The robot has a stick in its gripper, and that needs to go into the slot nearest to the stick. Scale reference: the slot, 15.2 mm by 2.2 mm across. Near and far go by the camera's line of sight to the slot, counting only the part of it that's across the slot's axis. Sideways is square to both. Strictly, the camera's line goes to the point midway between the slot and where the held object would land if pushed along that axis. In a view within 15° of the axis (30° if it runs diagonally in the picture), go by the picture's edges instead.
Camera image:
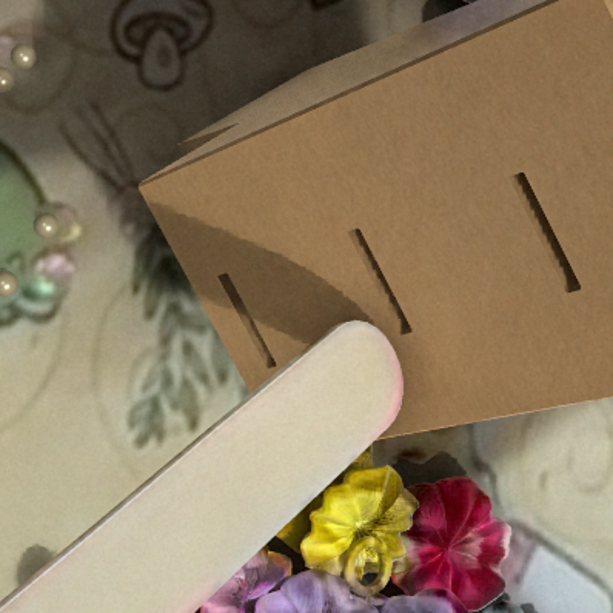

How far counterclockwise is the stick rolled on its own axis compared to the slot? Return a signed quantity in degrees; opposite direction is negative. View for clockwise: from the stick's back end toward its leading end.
-1
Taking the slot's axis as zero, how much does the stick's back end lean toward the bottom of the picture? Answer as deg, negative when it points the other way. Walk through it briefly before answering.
Leading end at (390, 350)
50 mm back along its center line: (129, 581)
If it were straight, that would be at (130, 582)
The difference has a component of 1.7 px toward the top of the picture
At about 9.69 px/mm, that's 1.7 / 9.69 = 0.2 mm
Its back end leans asin(0.2 / 50) = 0° that way
=> 0
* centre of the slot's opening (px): (380, 281)
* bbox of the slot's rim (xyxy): [347, 227, 413, 335]
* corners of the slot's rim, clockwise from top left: (347, 231), (358, 227), (413, 332), (401, 335)
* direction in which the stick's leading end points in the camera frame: [0.60, -0.42, 0.68]
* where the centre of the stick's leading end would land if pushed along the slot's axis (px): (398, 344)
